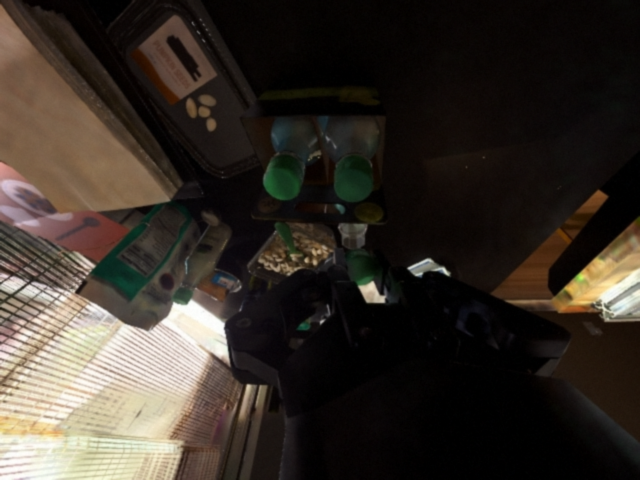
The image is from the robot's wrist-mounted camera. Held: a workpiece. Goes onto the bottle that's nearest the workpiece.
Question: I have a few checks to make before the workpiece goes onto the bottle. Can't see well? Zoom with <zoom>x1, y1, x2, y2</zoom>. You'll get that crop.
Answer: <zoom>290, 210, 390, 310</zoom>
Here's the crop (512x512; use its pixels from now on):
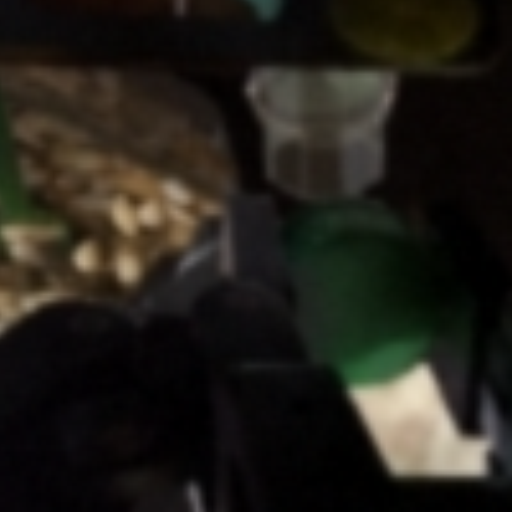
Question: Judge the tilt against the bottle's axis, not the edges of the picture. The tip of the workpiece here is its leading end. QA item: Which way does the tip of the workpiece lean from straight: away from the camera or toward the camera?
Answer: The tip leans 34° away from the camera.
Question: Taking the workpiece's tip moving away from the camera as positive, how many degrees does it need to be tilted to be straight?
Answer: -34°
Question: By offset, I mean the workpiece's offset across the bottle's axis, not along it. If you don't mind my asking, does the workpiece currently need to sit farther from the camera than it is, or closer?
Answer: closer
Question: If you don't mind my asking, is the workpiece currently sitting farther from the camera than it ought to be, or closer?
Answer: farther
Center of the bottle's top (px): [323, 163]
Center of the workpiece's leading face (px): [339, 266]
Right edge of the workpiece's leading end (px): [416, 261]
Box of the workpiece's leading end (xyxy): [264, 194, 416, 337]
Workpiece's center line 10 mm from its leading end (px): [350, 290]
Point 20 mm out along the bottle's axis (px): [326, 260]
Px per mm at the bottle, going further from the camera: 3.9
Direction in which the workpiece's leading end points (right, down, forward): [0.01, -0.25, 0.97]
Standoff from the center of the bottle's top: 16.5 mm
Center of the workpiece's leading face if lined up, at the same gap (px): [325, 242]
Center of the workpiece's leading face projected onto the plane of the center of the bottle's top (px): [337, 188]
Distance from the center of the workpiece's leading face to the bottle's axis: 7.0 mm
